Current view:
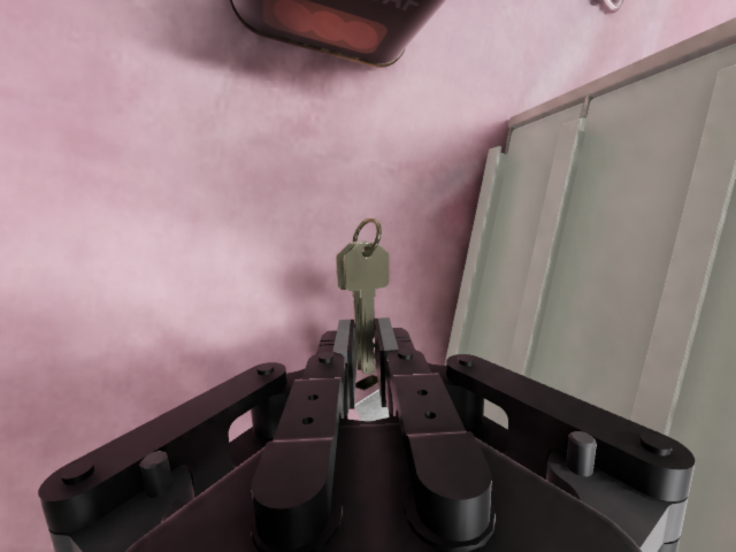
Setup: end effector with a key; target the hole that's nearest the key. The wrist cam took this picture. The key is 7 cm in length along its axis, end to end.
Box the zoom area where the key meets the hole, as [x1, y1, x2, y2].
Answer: [300, 310, 420, 430]
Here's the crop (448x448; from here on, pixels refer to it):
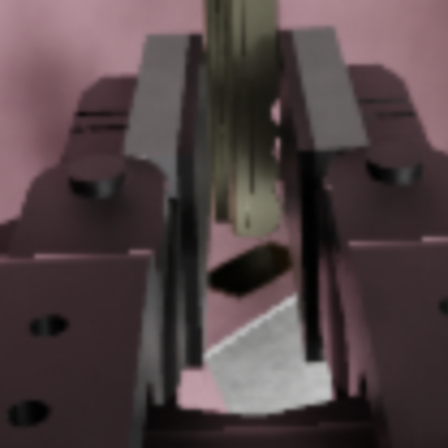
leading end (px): [244, 229]
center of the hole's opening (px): [251, 268]
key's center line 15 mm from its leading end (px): [241, 116]
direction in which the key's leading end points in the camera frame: [0.02, 0.97, 0.23]
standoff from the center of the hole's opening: 4.3 mm
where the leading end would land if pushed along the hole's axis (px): [257, 258]
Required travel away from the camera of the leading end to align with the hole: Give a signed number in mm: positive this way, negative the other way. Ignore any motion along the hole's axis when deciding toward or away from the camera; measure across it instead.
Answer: -1.5
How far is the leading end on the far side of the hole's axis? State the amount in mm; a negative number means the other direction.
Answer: 1.5
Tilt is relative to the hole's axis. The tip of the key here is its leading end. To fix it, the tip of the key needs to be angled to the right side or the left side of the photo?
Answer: It needs to be angled to the right side.
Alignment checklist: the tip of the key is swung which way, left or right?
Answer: left
